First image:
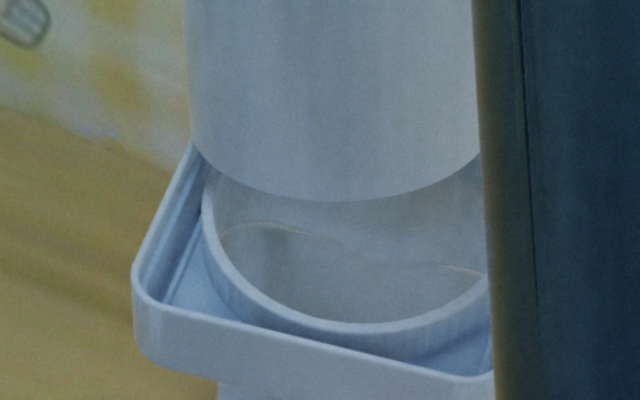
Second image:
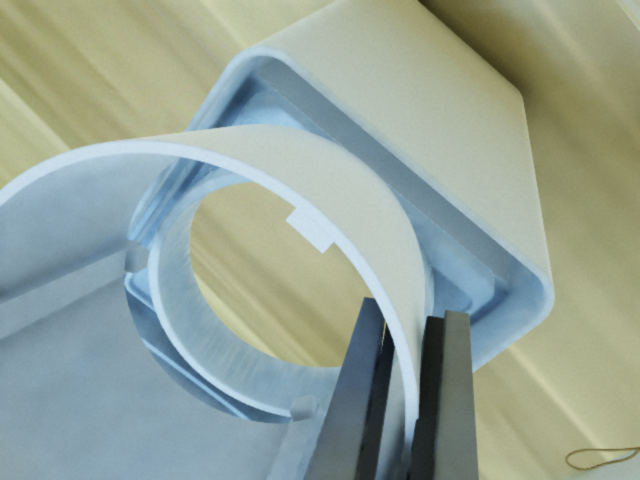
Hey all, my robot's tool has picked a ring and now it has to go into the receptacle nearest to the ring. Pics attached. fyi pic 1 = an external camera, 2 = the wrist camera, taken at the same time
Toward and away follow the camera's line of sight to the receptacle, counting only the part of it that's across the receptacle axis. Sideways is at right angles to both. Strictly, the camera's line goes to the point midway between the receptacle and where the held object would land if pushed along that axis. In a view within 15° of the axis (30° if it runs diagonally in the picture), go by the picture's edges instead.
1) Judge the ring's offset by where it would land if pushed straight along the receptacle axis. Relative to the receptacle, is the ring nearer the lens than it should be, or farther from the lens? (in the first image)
Farther

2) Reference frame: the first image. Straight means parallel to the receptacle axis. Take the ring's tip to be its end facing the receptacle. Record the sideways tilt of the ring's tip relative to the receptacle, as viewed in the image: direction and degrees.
Right, 3°

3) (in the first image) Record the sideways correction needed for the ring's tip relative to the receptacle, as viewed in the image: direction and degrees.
Left, 3°

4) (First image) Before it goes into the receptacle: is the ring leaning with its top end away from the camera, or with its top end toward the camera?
away

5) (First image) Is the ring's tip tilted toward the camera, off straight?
Yes.

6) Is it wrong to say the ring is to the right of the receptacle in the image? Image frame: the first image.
Yes

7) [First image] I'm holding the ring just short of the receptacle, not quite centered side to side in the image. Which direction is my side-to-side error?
Leftward.

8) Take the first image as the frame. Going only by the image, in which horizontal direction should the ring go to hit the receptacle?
Rightward
